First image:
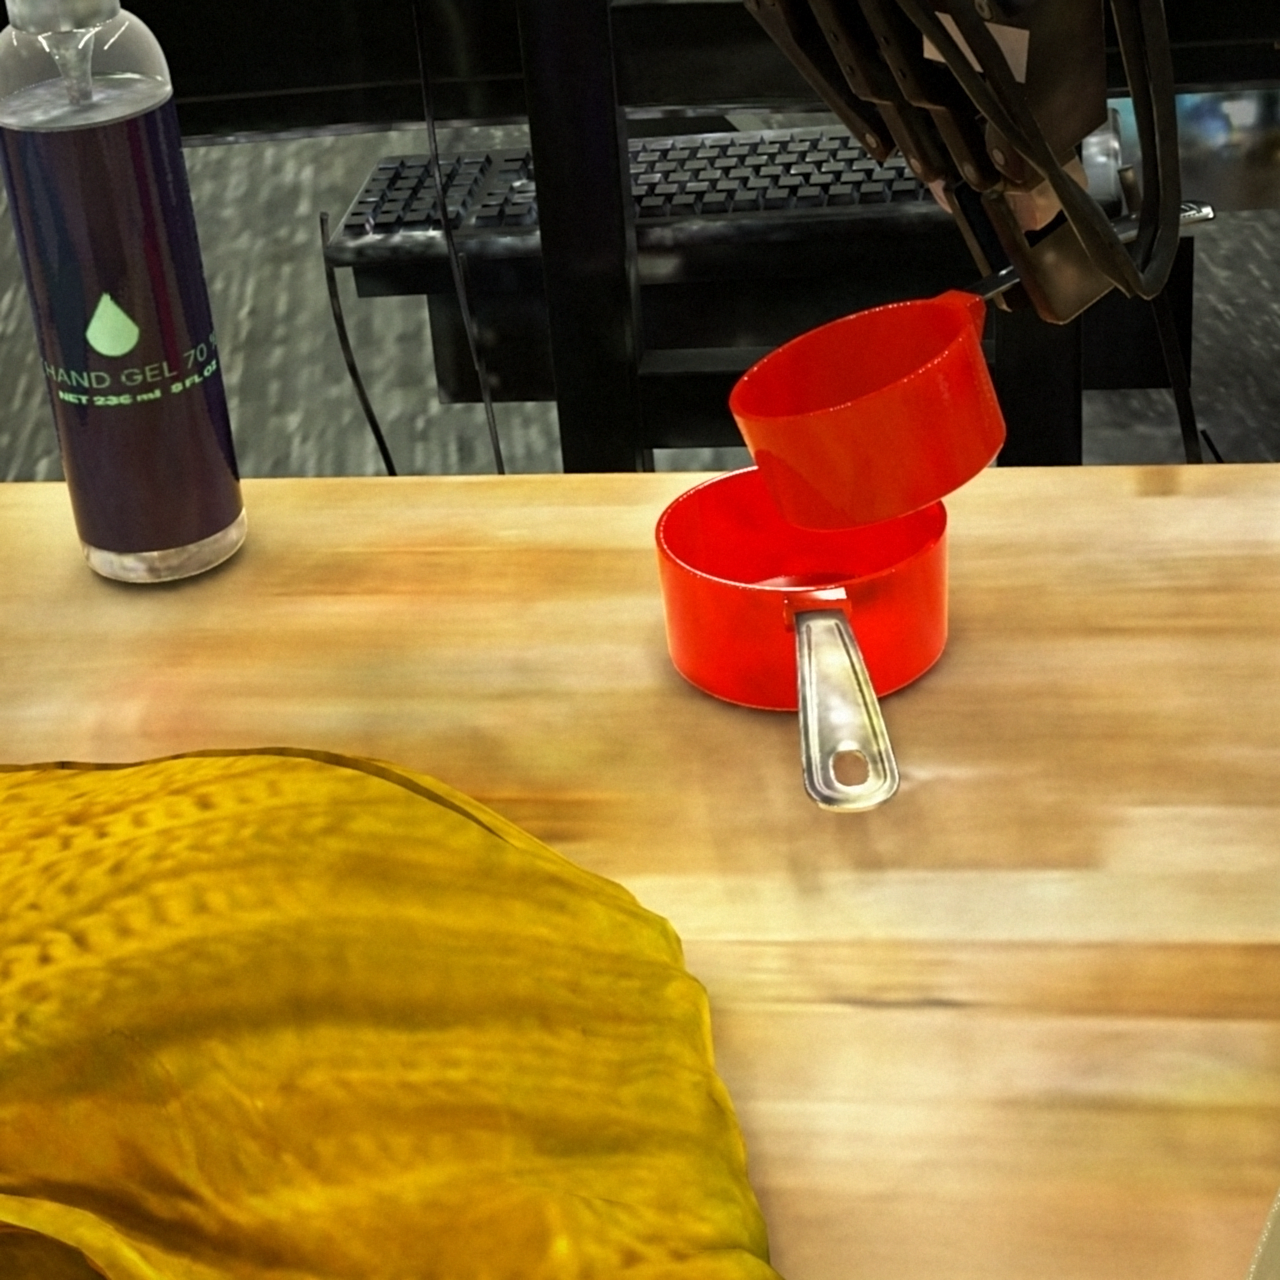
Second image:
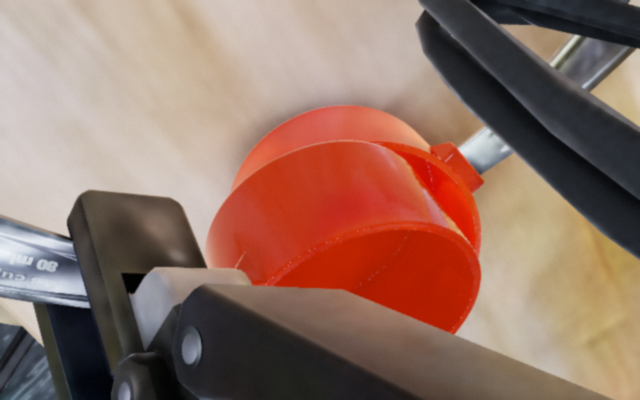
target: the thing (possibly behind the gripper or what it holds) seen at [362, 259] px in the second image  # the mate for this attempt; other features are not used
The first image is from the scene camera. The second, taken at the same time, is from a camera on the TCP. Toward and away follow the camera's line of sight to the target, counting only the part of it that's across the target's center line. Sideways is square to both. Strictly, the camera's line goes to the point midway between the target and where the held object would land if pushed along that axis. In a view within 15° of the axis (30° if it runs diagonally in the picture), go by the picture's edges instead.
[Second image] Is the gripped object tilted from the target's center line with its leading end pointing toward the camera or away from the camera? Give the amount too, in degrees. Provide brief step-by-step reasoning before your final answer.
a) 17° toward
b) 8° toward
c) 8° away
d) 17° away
If it were straight, the gripped object would be seen about 31° from end-on
It's seen about 48° from end-on
Its back end leans 48 - 31 = 17° away from the camera, so its leading end points toward the camera
Answer: a
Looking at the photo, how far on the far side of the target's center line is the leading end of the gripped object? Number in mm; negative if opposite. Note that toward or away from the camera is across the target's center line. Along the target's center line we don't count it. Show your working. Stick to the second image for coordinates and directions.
The second image: leading end at (315, 228), target at (362, 259)
The first image: leading end at (893, 473), target at (800, 522)
Let g be the gap along the axis, d the offset away from the second image's camera, and s the offset to the right in the second image
s ≈ -8.1 mm
In the second image it looks -12.7 mm out along the axis: 0.57 g + 0.82 d + 0.03 s = -12.7
In the first image it looks 10.5 mm out along the axis: 0.9 g + 0.1 d - 0.43 s = 10.5
Solving: g = 10.3 mm, d = -22.3 mm
Answer: -22.3
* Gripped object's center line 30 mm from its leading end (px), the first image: (851, 366)
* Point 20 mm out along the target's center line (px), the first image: (795, 448)
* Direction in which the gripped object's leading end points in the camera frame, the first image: [0.37, 0.84, 0.39]
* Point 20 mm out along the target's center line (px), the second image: (381, 297)
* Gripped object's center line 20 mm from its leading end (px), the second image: (341, 284)
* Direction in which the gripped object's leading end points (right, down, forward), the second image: [-0.32, -0.65, 0.69]
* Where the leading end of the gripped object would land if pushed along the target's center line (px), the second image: (307, 210)
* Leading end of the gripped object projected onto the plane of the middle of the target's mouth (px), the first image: (894, 511)
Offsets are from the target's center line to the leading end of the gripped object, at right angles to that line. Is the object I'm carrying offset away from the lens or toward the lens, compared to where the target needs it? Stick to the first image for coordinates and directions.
It's offset away from the lens.
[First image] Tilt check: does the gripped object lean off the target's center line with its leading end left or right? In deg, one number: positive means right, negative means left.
+17
